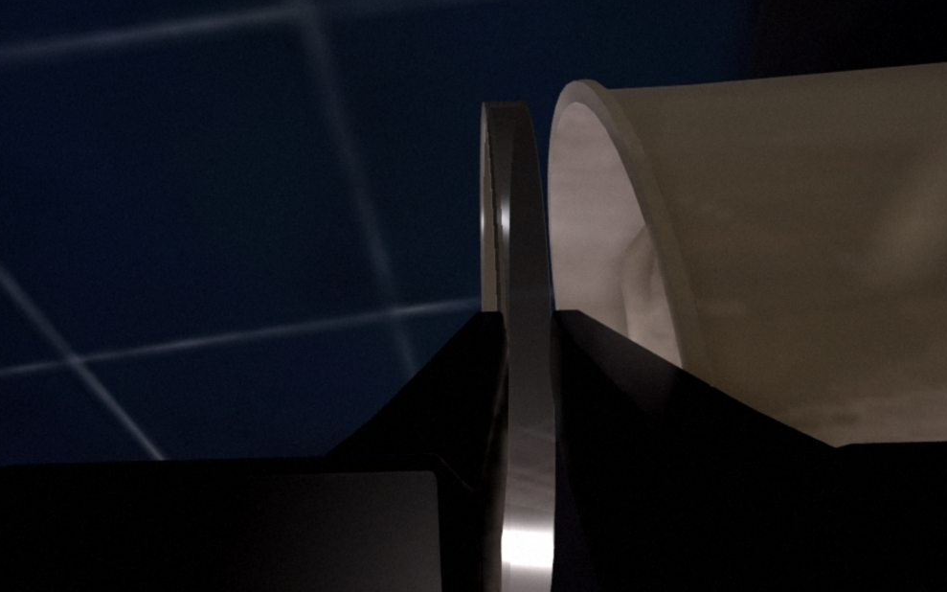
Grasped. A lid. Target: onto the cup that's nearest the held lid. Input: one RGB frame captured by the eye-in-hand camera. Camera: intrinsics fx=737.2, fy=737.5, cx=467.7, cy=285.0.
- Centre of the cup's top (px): [605, 386]
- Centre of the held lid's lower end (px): [524, 354]
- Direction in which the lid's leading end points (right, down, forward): [1.00, -0.03, 0.00]
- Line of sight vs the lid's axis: 85.6°
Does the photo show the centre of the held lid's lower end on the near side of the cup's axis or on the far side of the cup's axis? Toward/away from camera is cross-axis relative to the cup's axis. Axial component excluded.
Far side
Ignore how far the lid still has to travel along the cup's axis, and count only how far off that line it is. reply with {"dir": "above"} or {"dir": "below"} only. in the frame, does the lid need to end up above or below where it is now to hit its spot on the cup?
{"dir": "below"}
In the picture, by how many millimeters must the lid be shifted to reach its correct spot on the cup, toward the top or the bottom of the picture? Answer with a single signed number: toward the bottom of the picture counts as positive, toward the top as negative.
+9 mm
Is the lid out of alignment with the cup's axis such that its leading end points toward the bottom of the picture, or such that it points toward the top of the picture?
Down
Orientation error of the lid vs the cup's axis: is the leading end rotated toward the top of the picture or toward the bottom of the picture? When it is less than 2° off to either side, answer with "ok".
Down
